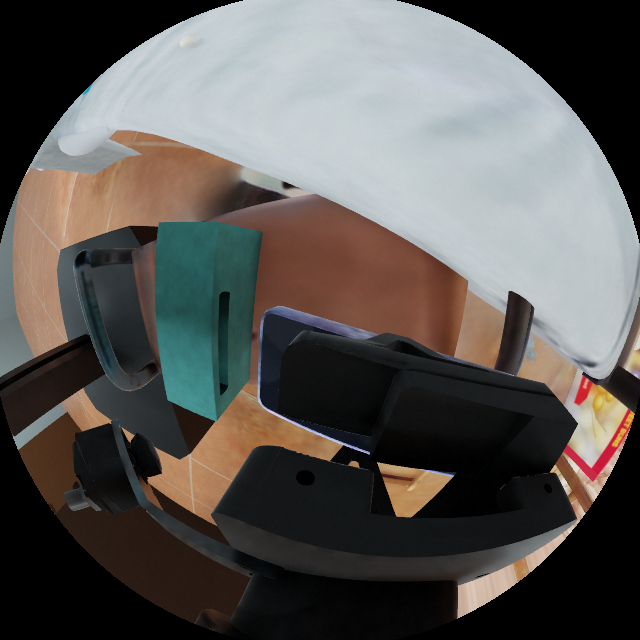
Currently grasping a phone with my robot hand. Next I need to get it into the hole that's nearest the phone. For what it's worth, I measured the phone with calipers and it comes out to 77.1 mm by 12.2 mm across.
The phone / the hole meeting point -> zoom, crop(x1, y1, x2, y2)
crop(180, 250, 360, 430)
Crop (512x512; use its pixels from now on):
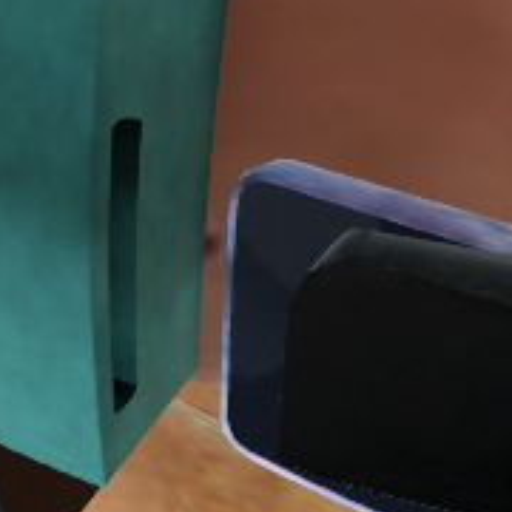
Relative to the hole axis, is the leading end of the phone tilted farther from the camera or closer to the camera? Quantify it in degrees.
13.5° farther
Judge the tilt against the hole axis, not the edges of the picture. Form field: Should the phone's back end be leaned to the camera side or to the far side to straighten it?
The back end should be leaned 13.5° to the far side.
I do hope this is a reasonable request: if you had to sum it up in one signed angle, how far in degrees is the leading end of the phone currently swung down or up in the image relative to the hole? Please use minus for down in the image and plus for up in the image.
+8.0°
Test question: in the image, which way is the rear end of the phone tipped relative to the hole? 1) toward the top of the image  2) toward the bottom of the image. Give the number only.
2
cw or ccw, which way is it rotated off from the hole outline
ccw
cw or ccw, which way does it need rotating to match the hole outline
cw
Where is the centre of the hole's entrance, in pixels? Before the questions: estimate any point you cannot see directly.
(122, 275)
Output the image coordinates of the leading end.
(234, 310)
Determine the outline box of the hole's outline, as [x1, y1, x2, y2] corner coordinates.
[112, 112, 142, 417]
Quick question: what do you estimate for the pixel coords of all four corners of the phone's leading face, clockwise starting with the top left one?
(227, 180), (259, 169), (243, 408), (217, 430)
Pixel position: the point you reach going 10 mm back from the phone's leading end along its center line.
(269, 325)
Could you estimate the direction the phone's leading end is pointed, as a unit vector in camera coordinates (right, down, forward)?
[-0.90, -0.27, 0.33]
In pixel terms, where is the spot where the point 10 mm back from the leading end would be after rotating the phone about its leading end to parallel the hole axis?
(274, 320)
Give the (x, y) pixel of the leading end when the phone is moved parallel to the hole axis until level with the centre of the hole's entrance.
(127, 280)
